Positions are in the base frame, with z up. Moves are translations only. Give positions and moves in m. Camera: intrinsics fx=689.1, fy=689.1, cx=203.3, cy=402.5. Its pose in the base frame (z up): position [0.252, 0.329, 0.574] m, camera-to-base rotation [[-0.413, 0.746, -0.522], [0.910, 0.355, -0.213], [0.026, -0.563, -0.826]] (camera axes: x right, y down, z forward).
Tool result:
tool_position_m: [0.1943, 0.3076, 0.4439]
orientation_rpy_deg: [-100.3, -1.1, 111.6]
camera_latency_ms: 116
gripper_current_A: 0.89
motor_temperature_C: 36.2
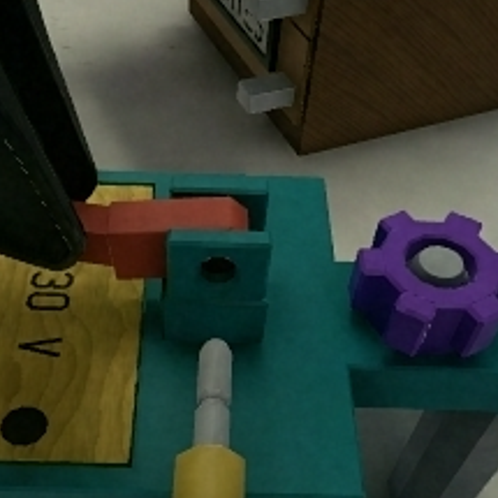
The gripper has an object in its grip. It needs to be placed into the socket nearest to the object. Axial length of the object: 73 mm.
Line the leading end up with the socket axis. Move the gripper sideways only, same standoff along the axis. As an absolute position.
[0.1943, 0.3076, 0.4418]

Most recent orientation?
[-100.3, -1.1, 111.6]

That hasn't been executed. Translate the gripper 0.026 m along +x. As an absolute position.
[0.2203, 0.3076, 0.4439]
